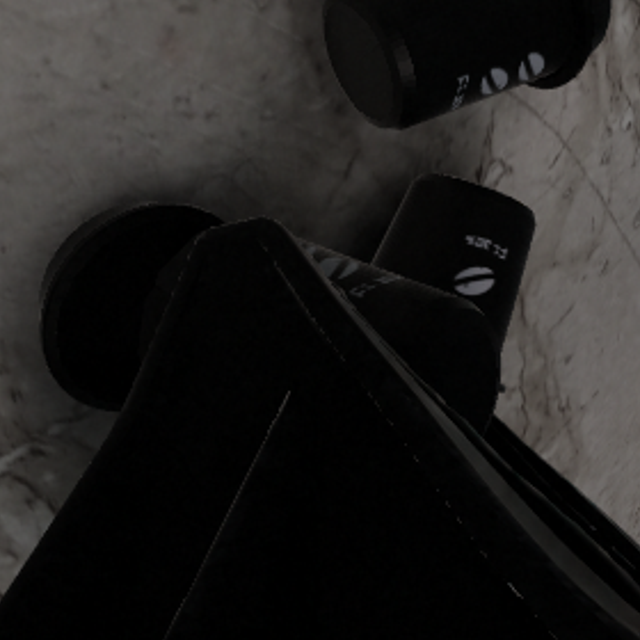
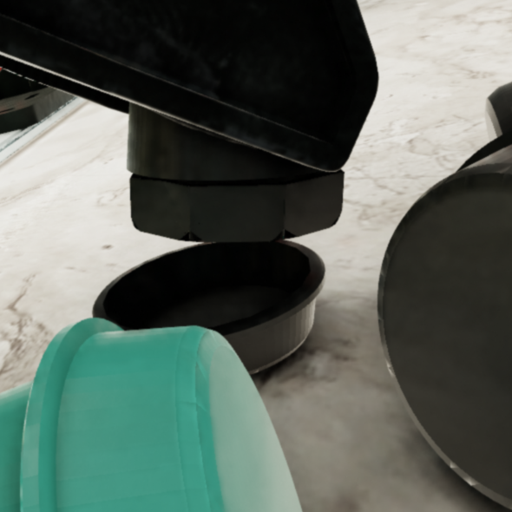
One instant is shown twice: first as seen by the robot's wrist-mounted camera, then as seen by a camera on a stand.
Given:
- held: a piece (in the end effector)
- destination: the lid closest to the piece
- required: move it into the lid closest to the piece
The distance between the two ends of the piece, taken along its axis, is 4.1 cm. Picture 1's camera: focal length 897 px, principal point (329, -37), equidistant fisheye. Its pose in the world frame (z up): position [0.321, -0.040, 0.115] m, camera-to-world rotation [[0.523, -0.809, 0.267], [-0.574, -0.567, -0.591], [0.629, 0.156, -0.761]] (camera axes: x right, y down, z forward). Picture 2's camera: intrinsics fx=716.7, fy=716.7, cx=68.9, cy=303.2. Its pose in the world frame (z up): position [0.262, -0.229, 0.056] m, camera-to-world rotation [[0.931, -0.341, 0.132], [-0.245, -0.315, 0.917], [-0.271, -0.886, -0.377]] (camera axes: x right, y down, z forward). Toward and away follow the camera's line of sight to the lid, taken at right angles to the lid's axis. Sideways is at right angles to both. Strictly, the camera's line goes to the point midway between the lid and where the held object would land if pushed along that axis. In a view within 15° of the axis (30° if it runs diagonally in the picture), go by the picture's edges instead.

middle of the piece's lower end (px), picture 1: (222, 322)
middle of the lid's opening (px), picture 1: (154, 315)
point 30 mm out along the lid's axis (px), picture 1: (269, 418)
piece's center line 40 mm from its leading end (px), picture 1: (442, 401)
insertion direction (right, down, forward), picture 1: [-0.63, -0.16, 0.76]
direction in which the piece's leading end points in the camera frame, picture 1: [-0.72, 0.03, 0.69]
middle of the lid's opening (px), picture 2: (203, 281)
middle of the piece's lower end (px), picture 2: (232, 217)
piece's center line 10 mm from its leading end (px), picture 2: (233, 149)
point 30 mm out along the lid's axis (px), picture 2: (160, 92)
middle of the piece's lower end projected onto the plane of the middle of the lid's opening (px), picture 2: (244, 276)
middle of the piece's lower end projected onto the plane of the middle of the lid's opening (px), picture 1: (188, 294)
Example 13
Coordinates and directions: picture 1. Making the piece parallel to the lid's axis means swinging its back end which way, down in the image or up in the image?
down
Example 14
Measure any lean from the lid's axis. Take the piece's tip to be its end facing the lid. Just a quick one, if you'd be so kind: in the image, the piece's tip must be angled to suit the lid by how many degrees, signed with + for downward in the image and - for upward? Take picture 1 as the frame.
-12°
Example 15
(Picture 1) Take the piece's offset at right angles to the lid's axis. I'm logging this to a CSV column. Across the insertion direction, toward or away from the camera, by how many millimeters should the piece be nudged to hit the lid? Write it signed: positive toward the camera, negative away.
2.1
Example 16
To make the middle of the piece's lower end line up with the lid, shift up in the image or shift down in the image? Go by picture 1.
down
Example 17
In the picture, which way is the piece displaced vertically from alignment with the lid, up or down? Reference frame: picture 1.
Up
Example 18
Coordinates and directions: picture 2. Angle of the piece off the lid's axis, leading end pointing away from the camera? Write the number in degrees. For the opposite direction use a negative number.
-6
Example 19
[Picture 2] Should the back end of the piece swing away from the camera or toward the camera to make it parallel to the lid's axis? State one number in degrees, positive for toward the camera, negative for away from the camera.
6
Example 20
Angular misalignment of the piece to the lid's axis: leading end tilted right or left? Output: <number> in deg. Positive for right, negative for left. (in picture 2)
-11
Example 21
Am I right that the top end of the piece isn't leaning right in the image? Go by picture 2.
No
